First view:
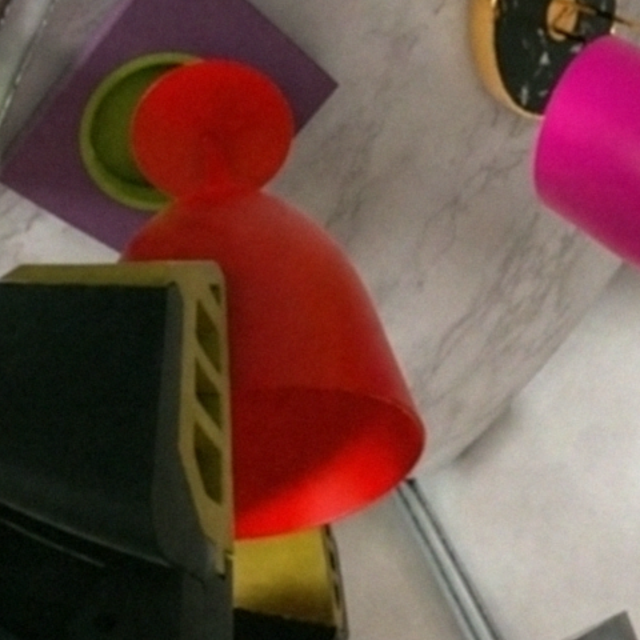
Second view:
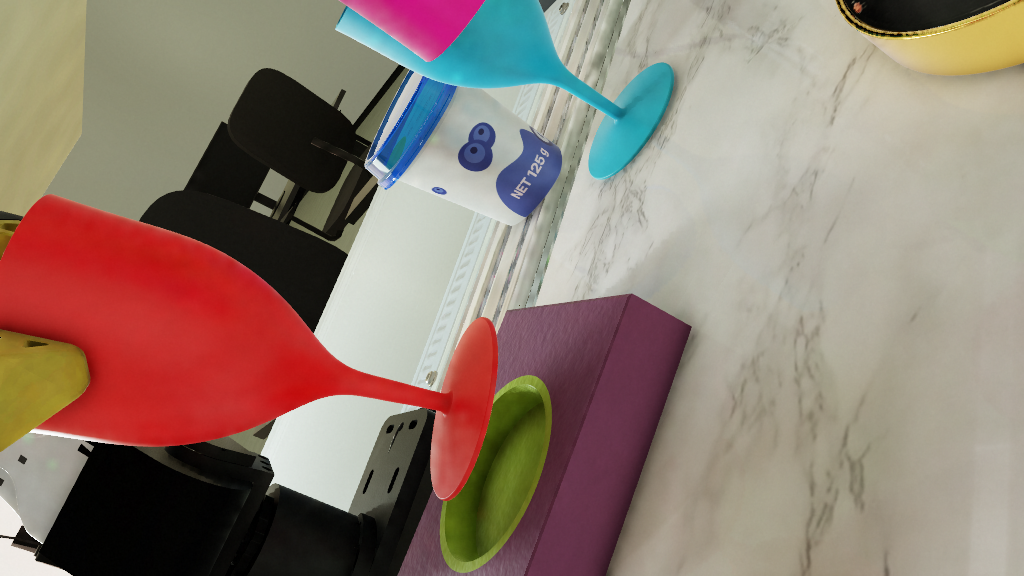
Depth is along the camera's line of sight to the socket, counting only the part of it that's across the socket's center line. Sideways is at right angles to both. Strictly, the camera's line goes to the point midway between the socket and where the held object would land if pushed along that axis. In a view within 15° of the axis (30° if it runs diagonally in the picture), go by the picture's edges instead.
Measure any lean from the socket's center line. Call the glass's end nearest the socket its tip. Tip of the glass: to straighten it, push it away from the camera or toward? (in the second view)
Away
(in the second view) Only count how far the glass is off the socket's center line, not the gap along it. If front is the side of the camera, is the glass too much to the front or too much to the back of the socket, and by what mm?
Too much to the front, 6.2 mm.
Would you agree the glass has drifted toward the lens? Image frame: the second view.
Yes
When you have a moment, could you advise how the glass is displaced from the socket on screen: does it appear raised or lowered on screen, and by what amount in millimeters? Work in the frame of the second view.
Raised, 18.7 mm
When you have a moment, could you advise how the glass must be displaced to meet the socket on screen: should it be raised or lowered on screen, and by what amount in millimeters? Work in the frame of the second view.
Lowered, 18.7 mm
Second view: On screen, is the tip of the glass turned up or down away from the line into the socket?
up
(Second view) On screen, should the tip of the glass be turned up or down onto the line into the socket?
down
